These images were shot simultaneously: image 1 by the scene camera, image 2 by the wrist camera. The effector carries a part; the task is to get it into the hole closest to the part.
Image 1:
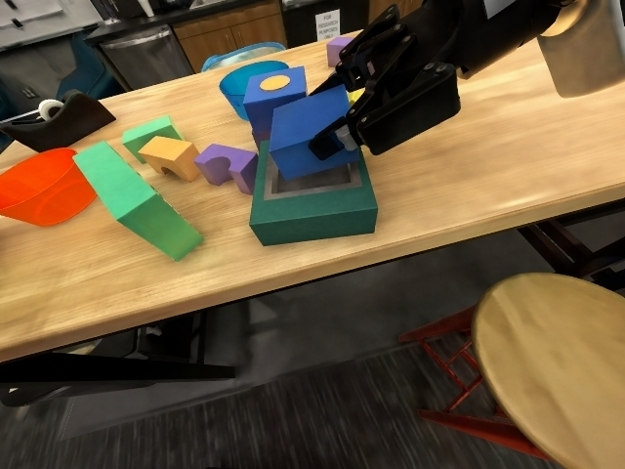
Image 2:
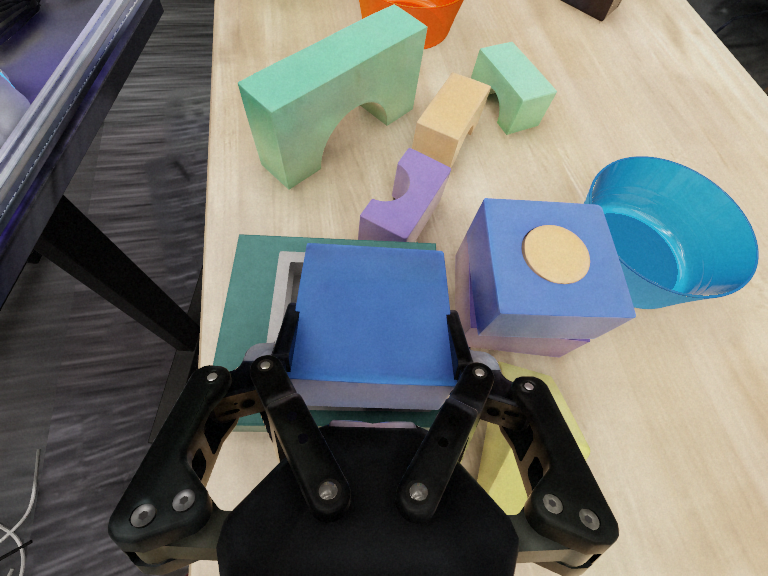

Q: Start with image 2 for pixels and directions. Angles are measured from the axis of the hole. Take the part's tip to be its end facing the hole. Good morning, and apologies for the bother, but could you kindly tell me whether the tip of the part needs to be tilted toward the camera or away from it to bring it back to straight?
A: Away
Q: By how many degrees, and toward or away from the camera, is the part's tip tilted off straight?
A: 9.5 degrees, toward the camera.
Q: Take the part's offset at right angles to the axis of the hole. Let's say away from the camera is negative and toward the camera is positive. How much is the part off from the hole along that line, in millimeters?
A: +11 mm
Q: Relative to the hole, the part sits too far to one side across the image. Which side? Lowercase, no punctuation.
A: right
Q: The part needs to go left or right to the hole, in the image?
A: Left
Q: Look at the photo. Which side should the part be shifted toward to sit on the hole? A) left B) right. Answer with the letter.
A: A
